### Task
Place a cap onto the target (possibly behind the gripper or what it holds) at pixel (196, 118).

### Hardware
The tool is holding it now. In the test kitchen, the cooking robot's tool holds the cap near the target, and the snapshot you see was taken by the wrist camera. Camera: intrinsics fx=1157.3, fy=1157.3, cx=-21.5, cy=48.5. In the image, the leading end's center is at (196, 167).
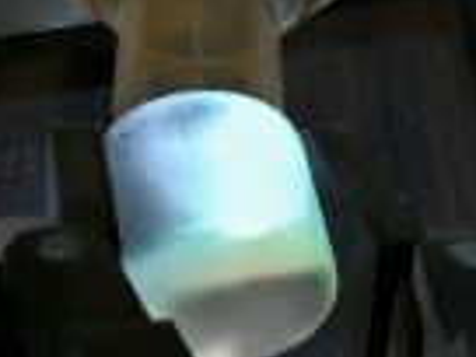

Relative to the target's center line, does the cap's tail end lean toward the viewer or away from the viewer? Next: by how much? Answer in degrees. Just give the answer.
Toward, 1.5°
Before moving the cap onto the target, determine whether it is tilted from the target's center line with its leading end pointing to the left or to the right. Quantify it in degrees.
Left, 6.9°
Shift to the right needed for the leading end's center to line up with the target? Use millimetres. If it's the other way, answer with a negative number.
0
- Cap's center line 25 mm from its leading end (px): (218, 311)
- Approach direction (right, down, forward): [0.14, -0.68, 0.72]
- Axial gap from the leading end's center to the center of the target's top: 10 mm
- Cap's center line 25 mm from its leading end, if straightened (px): (194, 314)
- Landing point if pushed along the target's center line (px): (197, 118)
